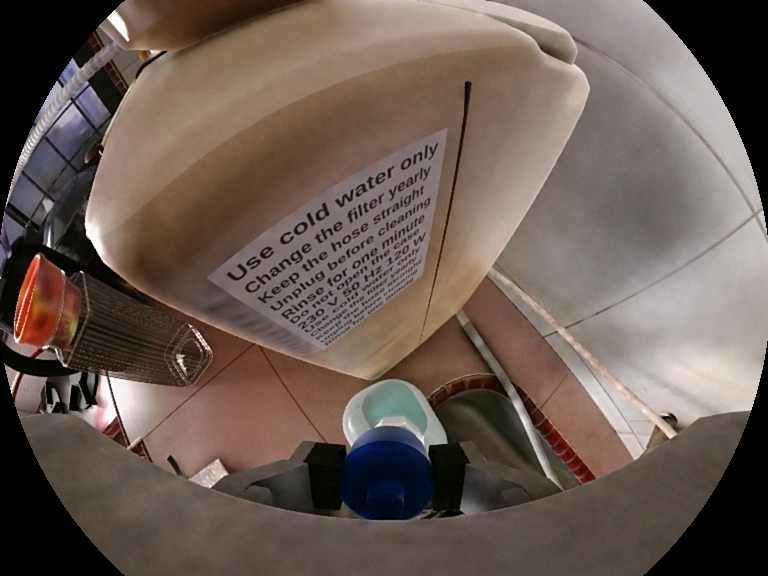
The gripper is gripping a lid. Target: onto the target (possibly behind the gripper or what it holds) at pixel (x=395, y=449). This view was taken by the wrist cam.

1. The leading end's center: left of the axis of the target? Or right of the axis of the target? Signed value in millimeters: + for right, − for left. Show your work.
Leading end at (388, 460), target at (395, 449)
Gap along the axis ≈ 3.4 mm
Pushed straight on, it lands at (388, 458)
Its miss has a component of 7.2 px left
Scale that way ≈ 2.62 px/mm
Offset = 7.2 / 2.62 = 2.7 mm
Answer: -2.7
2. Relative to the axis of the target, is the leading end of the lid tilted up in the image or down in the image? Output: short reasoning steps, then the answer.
Leading end at (388, 460)
30 mm back along its center line: (385, 495)
If it were straight, that would be at (385, 489)
The difference has a component of 5.5 px down in the image
At about 3.16 px/mm, that's 5.5 / 3.16 = 1.7 mm
Its tail end leans asin(1.7 / 30) = 3° that way, so its leading end points up in the image
Answer: up
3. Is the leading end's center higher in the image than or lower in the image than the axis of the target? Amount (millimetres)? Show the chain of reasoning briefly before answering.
Leading end at (388, 460), target at (395, 449)
Gap along the axis ≈ 3.4 mm
Pushed straight on, it lands at (388, 458)
Its miss has a component of 8.8 px down in the image
Scale that way ≈ 2.38 px/mm
Offset = 8.8 / 2.38 = 3.7 mm
Answer: 3.7 mm lower
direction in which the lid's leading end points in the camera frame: [0.04, 0.30, 0.95]
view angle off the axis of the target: 14°
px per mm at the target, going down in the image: 2.4
